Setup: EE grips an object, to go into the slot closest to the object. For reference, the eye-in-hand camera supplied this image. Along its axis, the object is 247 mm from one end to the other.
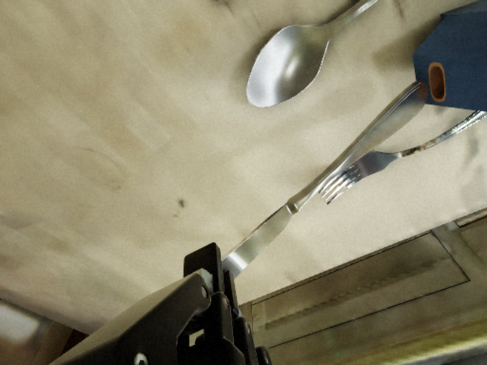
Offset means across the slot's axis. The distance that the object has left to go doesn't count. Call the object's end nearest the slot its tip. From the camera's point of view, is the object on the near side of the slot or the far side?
The far side.

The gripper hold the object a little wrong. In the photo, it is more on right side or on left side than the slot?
Left side

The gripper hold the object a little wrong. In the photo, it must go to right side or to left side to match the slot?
Right side

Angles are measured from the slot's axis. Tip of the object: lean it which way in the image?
Left
